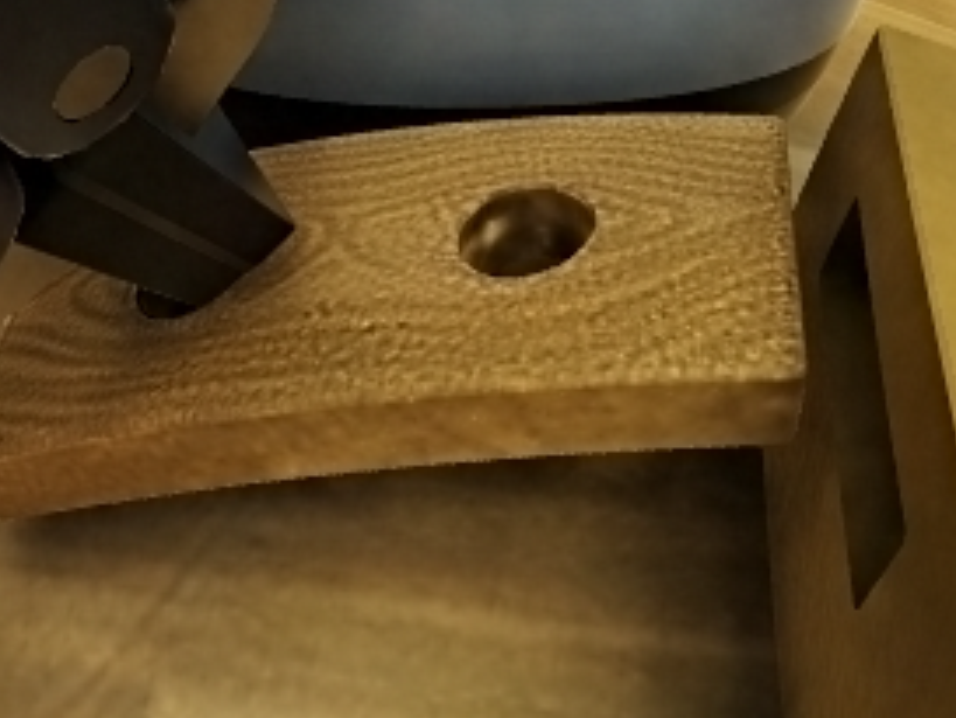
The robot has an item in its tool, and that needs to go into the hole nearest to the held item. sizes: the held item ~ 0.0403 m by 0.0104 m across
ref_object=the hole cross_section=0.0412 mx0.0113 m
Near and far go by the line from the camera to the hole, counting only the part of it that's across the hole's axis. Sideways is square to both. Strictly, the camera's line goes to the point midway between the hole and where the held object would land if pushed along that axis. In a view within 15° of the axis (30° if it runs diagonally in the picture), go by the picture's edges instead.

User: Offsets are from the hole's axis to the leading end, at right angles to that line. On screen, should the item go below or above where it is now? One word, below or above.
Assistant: below
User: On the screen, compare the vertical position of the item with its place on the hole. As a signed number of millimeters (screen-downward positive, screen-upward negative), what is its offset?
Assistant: -9.8 mm
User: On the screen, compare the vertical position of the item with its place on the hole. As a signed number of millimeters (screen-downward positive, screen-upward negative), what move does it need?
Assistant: +9.8 mm
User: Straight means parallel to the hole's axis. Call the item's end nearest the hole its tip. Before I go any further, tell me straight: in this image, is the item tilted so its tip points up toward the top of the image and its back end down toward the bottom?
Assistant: Yes
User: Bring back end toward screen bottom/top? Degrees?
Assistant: Toward screen top, 10°
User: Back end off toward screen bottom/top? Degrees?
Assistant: Toward screen bottom, 10°
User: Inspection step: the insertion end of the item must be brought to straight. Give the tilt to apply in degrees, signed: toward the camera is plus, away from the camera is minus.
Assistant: -6°
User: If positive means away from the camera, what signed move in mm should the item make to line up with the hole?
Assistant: -15.7 mm
